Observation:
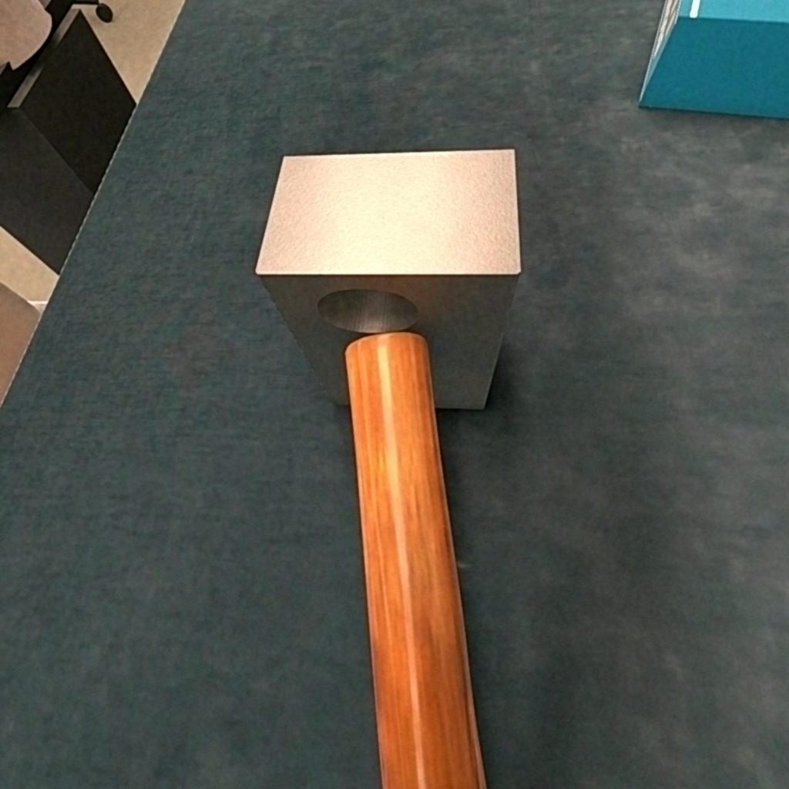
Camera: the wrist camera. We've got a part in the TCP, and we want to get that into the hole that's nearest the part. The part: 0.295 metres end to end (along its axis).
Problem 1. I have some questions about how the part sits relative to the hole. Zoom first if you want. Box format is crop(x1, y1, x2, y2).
crop(150, 270, 590, 710)
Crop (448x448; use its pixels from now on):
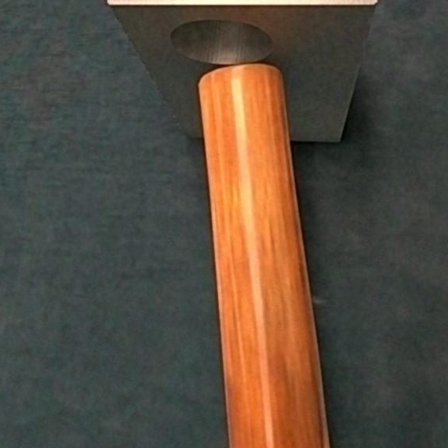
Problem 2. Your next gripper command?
Tilt the part's rear end 11.2° to the left and 2.8° nearer to the camera, pivoting on its leading end. Move the part 0.72 cm to the left and 0.85 cm nearer to the camera. Then slide it straight in.
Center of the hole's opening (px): (221, 43)
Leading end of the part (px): (239, 76)
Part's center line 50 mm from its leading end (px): (258, 223)
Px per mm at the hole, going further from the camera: 1.7
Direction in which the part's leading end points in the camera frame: [-0.12, -0.94, 0.33]
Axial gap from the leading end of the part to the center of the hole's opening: 0.66 cm
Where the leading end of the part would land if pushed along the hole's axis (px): (241, 59)
